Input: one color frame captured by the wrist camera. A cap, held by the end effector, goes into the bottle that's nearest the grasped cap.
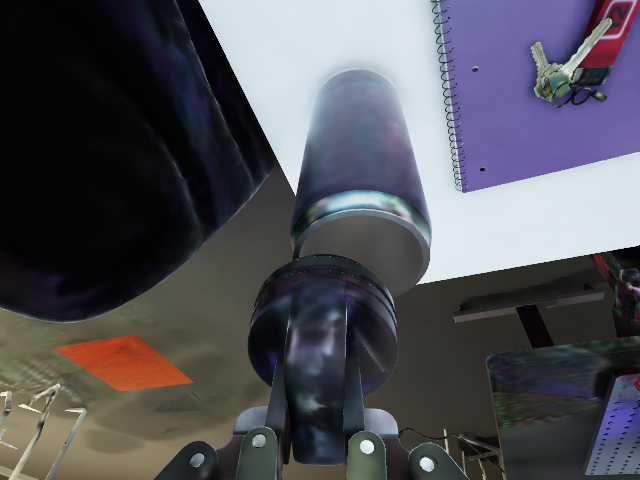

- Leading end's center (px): (325, 305)
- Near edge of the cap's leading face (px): (324, 253)
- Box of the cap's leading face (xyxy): [265, 254, 385, 349]
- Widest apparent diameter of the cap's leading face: 121 px
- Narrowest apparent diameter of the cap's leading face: 95 px
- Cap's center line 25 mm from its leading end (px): (322, 336)
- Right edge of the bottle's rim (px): (423, 264)
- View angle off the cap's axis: 39.2 degrees
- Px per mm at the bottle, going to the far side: 1.2
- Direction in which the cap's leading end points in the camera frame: [0.06, -0.48, 0.88]

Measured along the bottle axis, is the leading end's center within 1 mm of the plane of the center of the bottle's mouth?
No
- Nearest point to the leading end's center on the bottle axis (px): (360, 285)
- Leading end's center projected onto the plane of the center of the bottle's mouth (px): (326, 283)
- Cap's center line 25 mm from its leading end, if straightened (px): (322, 344)

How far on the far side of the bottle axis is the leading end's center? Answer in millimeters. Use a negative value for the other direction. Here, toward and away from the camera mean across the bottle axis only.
19

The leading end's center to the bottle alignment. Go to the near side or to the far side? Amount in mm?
19 mm to the near side

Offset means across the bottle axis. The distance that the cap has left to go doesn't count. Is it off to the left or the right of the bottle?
left

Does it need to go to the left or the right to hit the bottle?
right

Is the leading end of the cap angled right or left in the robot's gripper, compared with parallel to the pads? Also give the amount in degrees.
0.8 degrees right

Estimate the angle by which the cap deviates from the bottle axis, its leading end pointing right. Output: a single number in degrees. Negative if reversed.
-0.7

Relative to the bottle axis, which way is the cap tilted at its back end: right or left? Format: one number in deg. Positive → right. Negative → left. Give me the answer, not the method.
0.7

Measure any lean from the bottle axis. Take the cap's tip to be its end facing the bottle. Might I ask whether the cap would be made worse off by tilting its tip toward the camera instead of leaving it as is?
No

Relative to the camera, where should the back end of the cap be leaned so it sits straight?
Away from the camera
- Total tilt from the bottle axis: 14.6 degrees
